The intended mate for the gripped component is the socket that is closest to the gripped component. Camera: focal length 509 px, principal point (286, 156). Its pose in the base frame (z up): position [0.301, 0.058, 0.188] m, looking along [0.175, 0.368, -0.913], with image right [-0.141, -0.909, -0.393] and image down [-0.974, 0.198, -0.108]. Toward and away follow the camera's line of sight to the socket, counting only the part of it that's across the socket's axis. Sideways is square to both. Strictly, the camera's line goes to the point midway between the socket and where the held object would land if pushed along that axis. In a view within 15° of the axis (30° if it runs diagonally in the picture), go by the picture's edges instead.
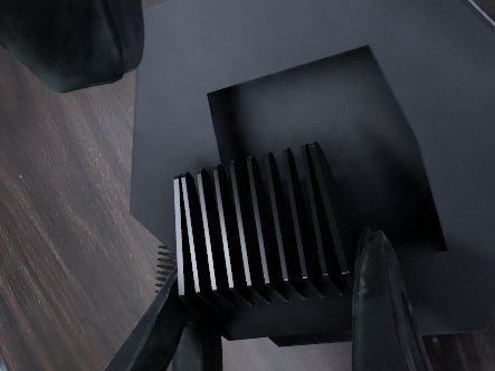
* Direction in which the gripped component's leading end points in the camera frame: [0.27, -0.37, 0.89]

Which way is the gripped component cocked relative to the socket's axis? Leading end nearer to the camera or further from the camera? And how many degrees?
0°

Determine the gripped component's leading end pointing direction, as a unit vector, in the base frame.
[0.48, 0.01, -0.88]

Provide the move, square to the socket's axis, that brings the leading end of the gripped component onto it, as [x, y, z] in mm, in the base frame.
[13.6, -14.9, 7.5]
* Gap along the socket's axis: 5 mm

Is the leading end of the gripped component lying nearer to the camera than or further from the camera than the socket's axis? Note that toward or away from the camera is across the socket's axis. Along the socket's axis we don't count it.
Further

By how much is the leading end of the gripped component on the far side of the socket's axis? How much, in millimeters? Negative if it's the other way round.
21
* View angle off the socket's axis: 28°

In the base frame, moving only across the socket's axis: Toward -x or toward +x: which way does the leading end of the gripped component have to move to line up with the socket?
+x
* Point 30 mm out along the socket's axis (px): (286, 231)
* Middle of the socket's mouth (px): (317, 174)
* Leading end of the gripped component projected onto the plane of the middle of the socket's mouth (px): (284, 233)
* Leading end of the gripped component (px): (279, 243)
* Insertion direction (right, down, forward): [0.28, -0.37, 0.89]
